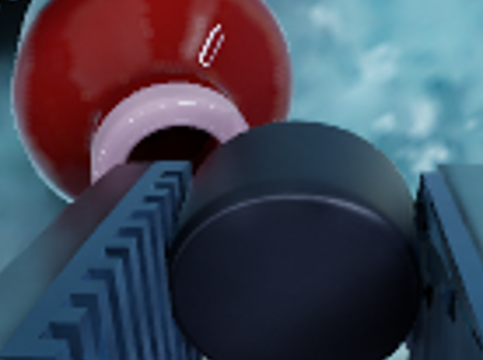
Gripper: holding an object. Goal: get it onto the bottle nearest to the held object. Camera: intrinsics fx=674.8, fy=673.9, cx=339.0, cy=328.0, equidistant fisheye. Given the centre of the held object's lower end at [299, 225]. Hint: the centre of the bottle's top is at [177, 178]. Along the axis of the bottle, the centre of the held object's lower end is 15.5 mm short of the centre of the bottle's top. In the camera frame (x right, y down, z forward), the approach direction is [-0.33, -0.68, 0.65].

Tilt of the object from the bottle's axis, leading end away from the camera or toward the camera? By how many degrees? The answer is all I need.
away, 9°

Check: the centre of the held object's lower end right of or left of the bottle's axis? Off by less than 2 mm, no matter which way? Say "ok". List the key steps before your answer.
Leading end at [299, 225], bottle at [177, 178]
Gap along the axis ≈ 15.5 mm
Pushed straight on, it lands at [265, 157]
Its miss has a component of 90.0 px right
Scale that way ≈ 7.83 px/mm
Offset = 90.0 / 7.83 = 11.5 mm
Answer: right

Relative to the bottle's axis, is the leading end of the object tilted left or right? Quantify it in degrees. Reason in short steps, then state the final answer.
Leading end at [299, 225]
10 mm back along its center line: [293, 279]
If it were straight, that would be at [328, 281]
The difference has a component of 31.2 px left
At about 9.94 px/mm, that's 31.2 / 9.94 = 3.1 mm
Its back end leans asin(3.1 / 10) = 18° that way, so its leading end points right
Answer: right, 18°

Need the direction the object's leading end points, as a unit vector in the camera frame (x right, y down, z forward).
[0.01, -0.66, 0.75]

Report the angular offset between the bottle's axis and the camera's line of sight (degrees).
32°

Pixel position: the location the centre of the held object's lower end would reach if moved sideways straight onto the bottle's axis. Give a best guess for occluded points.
[197, 251]
